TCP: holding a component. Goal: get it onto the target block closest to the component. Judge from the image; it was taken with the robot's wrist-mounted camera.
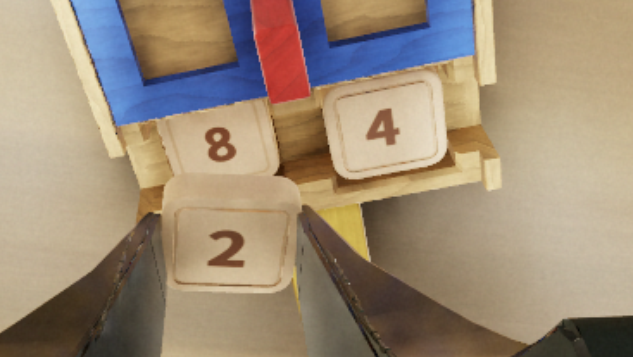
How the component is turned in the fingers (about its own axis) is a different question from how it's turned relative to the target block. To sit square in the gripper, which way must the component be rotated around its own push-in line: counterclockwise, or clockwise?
It must be rotated counterclockwise, by 6 degrees.

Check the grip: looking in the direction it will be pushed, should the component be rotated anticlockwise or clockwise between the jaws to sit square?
It should be rotated anticlockwise between the jaws.

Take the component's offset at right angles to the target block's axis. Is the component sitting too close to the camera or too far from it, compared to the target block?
Too close

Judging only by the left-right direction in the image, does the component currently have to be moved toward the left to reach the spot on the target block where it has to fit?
Yes

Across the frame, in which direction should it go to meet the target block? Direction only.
left

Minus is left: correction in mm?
-2.3 mm

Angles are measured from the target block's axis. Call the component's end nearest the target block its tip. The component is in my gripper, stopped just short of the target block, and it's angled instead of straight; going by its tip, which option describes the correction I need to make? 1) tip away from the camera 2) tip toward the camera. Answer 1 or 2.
1

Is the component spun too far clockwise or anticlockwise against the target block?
clockwise

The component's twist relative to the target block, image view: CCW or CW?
CW
